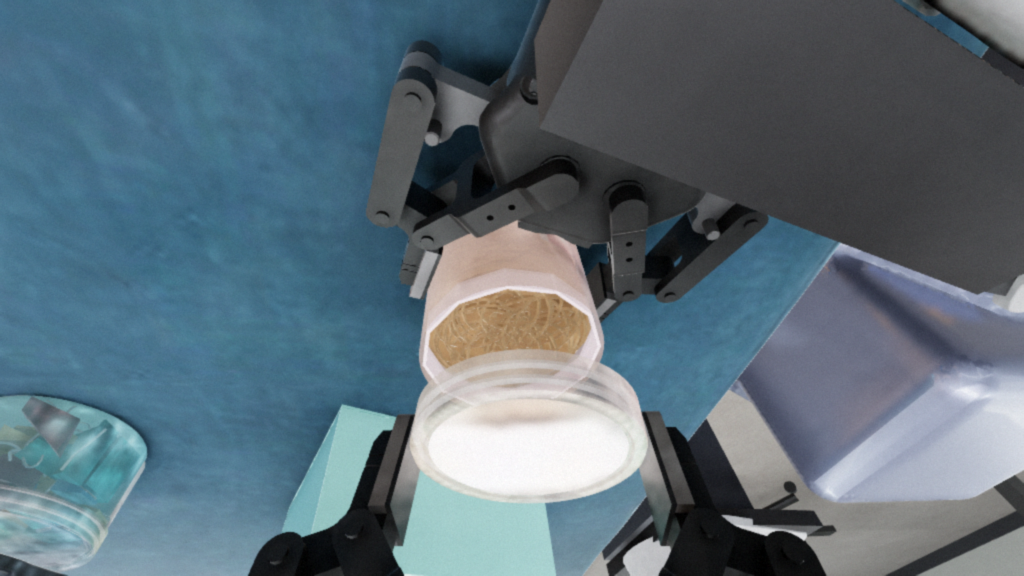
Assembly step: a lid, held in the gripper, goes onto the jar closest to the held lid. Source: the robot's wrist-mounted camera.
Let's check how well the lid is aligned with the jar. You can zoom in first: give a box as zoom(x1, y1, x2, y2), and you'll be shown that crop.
zoom(330, 190, 700, 560)
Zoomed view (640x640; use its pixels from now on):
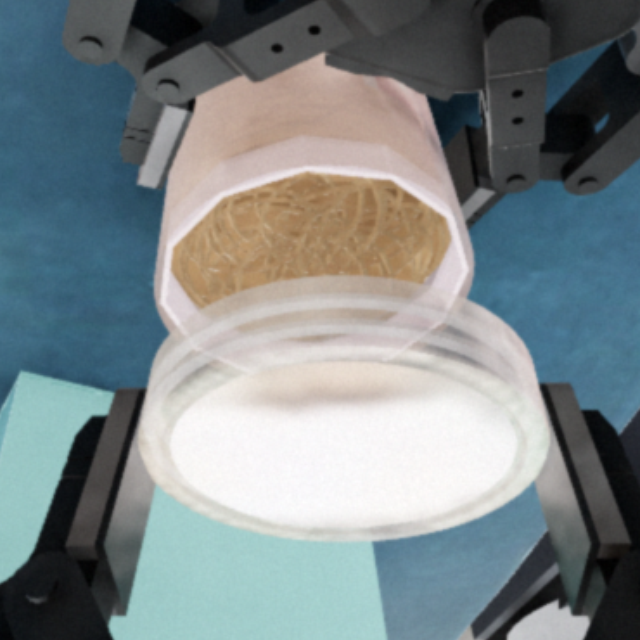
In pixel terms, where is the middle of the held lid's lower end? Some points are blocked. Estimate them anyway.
[341, 397]
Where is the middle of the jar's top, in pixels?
[311, 287]
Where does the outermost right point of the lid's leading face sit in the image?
[533, 390]
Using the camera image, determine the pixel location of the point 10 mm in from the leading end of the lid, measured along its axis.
[342, 440]
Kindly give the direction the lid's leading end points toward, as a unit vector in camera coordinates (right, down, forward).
[0.01, -0.67, 0.74]
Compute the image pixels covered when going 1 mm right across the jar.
4.1
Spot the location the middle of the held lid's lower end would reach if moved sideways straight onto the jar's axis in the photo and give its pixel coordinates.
[323, 385]
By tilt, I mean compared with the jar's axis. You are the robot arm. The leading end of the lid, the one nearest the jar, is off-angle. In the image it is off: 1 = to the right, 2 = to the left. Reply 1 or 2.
1
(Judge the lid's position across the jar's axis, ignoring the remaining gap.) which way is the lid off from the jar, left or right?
right
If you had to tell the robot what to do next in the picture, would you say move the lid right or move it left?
I'd say move it left.
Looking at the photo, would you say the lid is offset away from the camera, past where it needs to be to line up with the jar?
Yes
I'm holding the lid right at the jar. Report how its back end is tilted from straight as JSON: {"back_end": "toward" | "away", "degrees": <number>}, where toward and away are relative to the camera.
{"back_end": "away", "degrees": 2}
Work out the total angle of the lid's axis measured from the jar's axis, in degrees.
7
